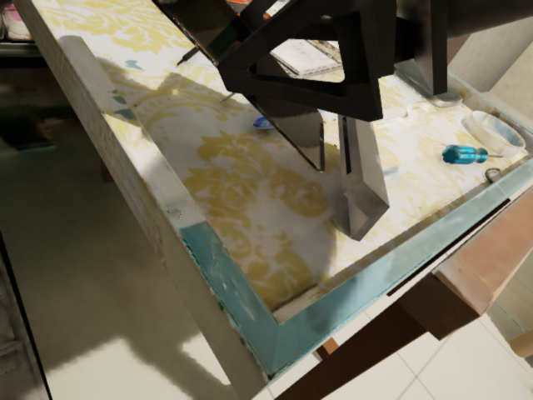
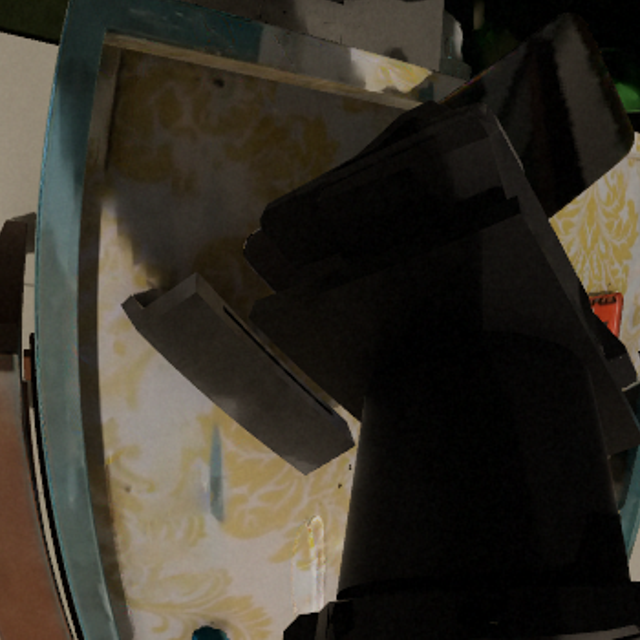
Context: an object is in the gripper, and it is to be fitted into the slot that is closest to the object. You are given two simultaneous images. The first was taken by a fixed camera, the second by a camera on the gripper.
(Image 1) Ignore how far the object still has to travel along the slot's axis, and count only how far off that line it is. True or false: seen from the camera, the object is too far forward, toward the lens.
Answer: True

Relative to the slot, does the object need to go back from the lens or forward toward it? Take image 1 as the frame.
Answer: Back from the lens, 12.6 mm.

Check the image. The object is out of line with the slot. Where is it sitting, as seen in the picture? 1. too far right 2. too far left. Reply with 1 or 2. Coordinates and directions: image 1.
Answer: 2

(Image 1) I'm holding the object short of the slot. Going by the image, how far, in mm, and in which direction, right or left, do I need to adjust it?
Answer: 12.3 mm, right

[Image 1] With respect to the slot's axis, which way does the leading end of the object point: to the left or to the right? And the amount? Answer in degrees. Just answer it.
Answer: left, 3 degrees

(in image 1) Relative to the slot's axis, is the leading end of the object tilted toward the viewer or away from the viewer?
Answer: away

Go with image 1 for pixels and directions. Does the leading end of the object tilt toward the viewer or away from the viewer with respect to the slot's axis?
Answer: away
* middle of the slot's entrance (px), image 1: [346, 142]
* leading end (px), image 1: [323, 144]
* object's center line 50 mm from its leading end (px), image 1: [277, 92]
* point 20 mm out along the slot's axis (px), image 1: [329, 124]
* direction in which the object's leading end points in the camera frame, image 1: [0.66, 0.58, 0.47]
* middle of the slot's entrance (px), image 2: [282, 367]
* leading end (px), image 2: [291, 310]
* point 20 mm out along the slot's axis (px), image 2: [321, 342]
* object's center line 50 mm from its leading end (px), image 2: [392, 241]
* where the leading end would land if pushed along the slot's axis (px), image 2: [256, 333]
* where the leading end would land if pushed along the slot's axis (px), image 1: [339, 160]
